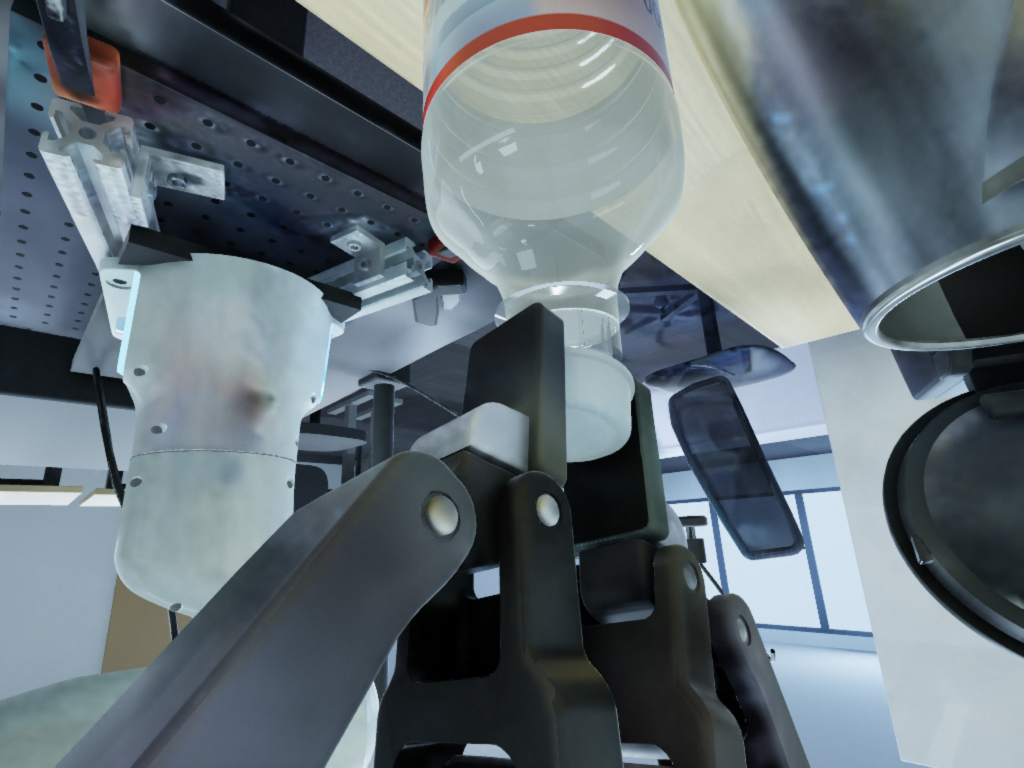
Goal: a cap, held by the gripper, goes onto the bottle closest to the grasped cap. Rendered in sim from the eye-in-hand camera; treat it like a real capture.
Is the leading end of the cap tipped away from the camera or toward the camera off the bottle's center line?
away
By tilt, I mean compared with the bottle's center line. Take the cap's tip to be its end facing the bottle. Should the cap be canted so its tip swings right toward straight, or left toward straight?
Left
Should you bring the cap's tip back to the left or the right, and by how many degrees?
The left, 5°
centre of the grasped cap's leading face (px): (567, 387)
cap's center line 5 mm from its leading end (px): (566, 406)
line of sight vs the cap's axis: 56 deg
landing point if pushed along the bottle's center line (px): (565, 364)
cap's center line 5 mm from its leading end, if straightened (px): (568, 409)
